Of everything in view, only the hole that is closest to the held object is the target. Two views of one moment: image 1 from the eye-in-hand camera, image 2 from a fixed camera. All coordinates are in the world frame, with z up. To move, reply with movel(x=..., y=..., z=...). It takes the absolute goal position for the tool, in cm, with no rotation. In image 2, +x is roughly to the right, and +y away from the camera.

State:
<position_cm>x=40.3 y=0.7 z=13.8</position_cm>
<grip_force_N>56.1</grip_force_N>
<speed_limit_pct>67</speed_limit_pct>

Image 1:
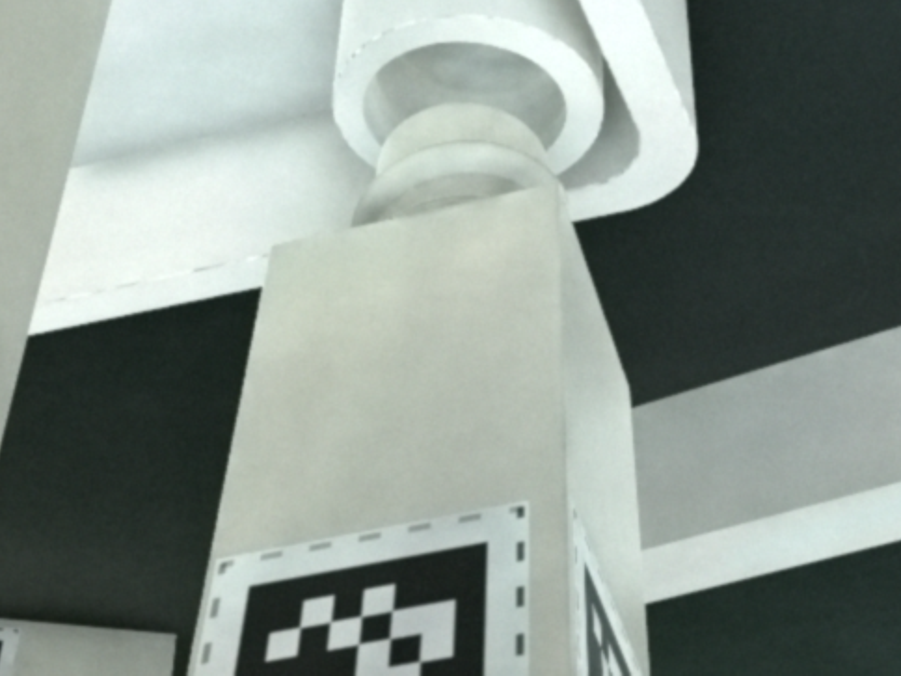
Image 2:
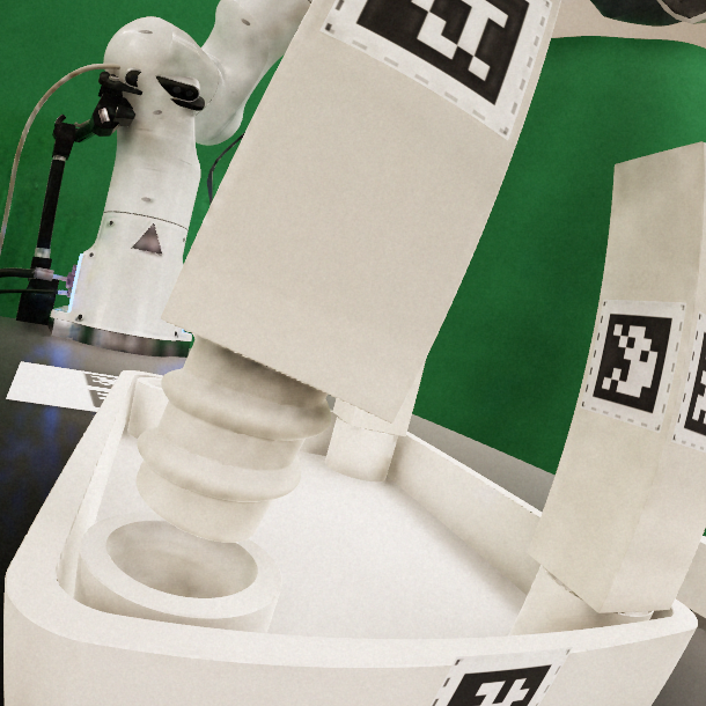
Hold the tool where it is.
movel(x=40.3, y=0.7, z=13.8)
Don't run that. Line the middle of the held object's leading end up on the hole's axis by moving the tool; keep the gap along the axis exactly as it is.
movel(x=40.3, y=0.7, z=13.8)
